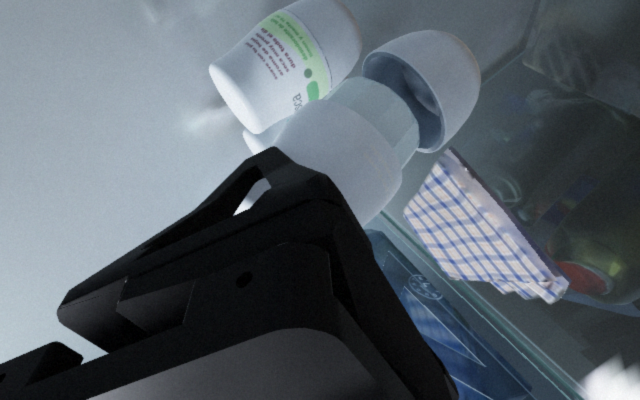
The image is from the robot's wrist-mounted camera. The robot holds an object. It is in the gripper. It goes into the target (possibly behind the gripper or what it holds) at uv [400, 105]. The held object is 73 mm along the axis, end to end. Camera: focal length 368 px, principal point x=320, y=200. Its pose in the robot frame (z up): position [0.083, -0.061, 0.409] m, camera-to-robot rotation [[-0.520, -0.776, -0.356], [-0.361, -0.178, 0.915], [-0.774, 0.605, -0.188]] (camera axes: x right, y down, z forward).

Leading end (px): x=375, y=120
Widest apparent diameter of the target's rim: 107 px
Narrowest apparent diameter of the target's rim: 55 px
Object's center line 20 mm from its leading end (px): x=349, y=149
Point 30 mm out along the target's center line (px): x=350, y=142
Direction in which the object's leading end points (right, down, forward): [0.62, -0.71, 0.34]
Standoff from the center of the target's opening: 13 mm
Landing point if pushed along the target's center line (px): x=396, y=104
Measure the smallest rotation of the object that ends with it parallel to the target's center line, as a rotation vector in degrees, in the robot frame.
[-13, 6, 0]
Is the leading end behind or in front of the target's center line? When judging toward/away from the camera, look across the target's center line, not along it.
Behind
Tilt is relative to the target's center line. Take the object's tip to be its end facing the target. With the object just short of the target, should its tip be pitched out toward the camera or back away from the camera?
Out toward the camera
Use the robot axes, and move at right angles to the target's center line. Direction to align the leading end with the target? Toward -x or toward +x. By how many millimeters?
1 mm -x
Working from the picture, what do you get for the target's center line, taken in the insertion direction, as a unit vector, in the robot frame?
[0.00, 0.00, -1.00]
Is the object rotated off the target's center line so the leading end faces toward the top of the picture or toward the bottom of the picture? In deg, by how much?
10° up
